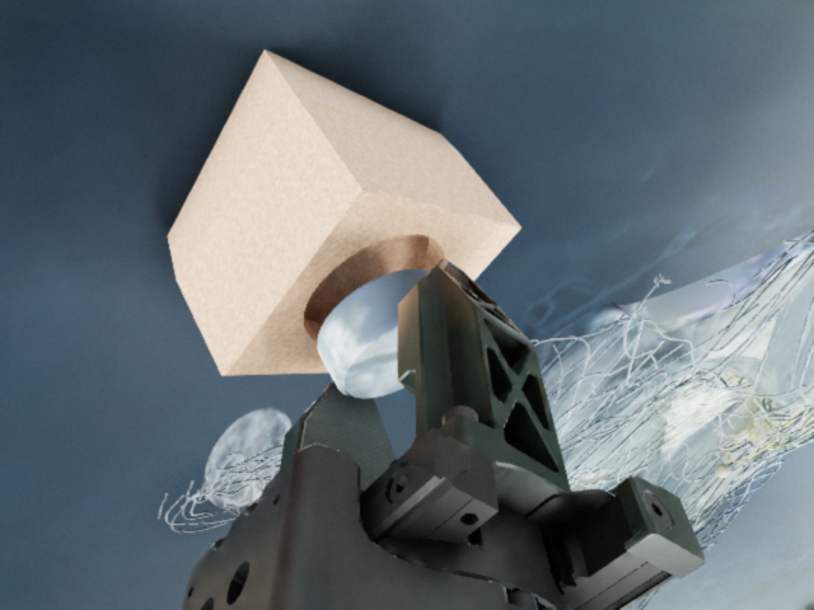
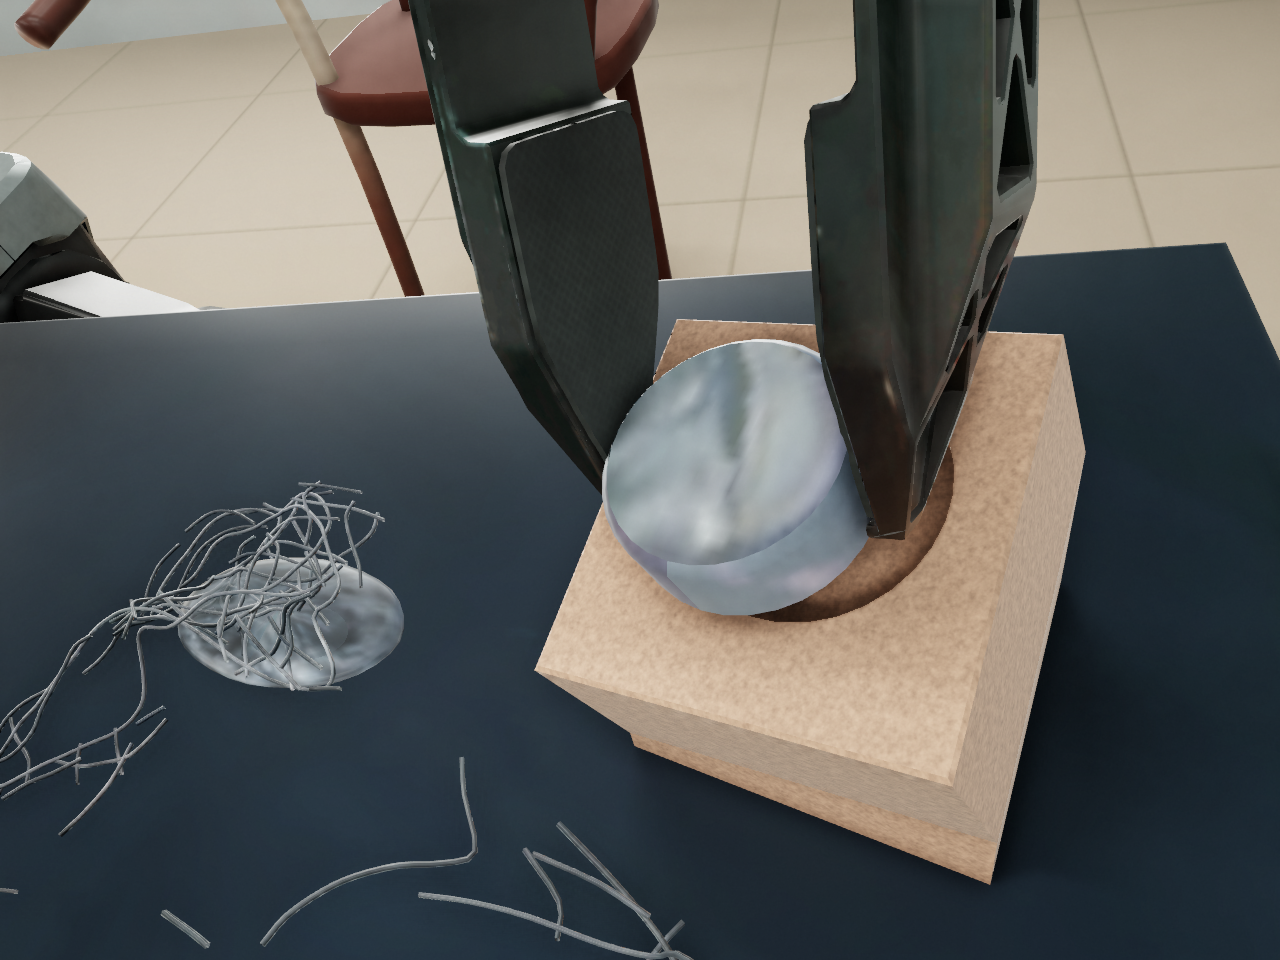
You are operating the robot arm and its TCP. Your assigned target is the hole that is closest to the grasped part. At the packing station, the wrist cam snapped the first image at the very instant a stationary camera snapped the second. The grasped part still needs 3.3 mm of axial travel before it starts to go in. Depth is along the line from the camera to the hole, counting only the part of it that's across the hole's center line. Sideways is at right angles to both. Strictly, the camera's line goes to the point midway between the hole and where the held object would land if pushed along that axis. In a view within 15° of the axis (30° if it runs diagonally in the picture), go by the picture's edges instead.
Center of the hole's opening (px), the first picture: (376, 292)
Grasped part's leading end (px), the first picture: (380, 317)
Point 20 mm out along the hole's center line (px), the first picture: (415, 353)
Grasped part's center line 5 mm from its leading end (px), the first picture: (389, 331)
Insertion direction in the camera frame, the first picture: [-0.49, -0.73, 0.47]
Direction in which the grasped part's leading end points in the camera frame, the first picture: [-0.48, -0.74, 0.48]
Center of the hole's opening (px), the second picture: (807, 488)
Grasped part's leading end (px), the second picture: (757, 496)
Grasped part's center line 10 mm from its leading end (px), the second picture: (731, 460)
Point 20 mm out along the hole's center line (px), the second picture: (759, 413)
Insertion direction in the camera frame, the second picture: [0.43, 0.47, 0.77]
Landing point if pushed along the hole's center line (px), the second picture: (764, 506)
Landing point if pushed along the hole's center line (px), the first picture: (374, 307)
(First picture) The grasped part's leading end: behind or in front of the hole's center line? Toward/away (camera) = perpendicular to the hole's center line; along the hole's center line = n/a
Behind
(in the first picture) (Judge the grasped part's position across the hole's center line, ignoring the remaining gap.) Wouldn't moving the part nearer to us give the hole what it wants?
Yes
